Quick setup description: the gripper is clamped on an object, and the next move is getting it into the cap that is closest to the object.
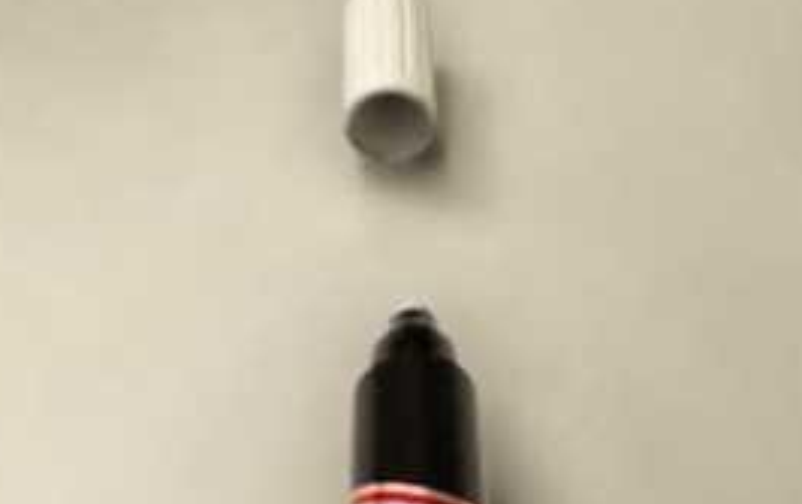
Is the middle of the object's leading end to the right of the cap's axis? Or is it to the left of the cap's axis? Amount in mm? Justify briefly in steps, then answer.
Leading end at [412, 304], cap at [389, 126]
Gap along the axis ≈ 38.2 mm
Pushed straight in, it lands at [406, 115]
Its miss has a component of 16.4 px right
Scale that way ≈ 6.98 px/mm
Offset = 16.4 / 6.98 = 2.3 mm
Answer: 2.3 mm right
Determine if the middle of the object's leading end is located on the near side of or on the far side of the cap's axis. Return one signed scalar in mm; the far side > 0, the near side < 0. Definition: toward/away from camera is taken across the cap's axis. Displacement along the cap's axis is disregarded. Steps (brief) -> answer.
Leading end at [412, 304], cap at [389, 126]
Gap along the axis ≈ 38.2 mm
Pushed straight in, it lands at [406, 115]
Its miss has a component of 10.6 px to the near side
Scale that way ≈ 5.62 px/mm
Offset = 10.6 / 5.62 = 1.9 mm
Answer: -1.9
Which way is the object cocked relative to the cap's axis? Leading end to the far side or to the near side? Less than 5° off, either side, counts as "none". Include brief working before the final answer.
If it were straight, the object would be seen about 45° from end-on
It's seen about 33° from end-on
Its tail end leans 45 - 33 = 12° to the near side, so its leading end points to the far side
Answer: Far side
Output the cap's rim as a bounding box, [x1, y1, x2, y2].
[350, 93, 430, 157]
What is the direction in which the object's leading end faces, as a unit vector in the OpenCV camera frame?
[-0.01, -0.65, 0.76]
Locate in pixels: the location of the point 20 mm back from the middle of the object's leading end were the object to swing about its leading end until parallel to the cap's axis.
[416, 421]
